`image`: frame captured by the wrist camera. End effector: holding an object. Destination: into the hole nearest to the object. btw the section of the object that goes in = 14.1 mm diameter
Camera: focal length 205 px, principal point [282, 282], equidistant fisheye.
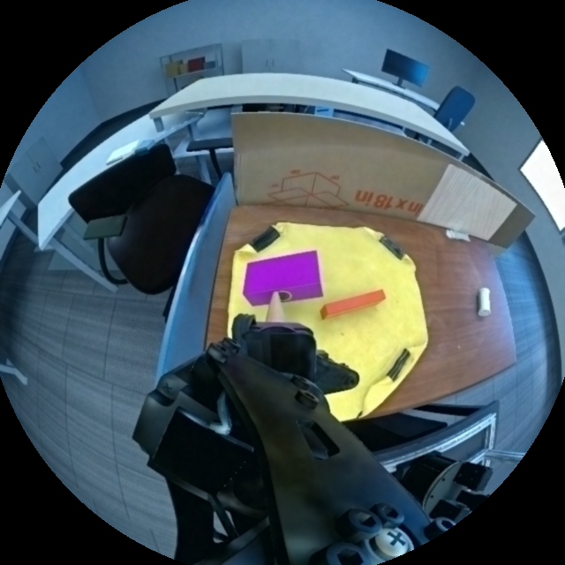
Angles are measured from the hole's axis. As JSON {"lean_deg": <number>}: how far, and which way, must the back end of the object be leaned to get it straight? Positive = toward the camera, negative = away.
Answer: {"lean_deg": 9}

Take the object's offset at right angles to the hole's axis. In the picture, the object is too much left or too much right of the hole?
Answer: Too much left

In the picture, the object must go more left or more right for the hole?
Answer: More right

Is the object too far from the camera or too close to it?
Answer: Too close to the camera, by 7.9 mm.

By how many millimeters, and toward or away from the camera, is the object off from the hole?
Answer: 7.9 mm toward the camera.

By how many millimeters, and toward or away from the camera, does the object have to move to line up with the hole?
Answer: 7.9 mm away from the camera.
